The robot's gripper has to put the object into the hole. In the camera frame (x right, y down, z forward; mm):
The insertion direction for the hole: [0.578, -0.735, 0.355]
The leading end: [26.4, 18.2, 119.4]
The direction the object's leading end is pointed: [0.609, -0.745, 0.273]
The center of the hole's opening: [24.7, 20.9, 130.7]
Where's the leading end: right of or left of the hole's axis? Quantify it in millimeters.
Right, 2.8 mm

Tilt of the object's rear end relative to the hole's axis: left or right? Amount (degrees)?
Left, 2°

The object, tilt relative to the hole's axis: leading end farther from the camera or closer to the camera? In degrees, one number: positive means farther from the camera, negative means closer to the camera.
-4

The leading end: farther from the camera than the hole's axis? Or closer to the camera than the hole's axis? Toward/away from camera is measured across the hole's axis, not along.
Closer
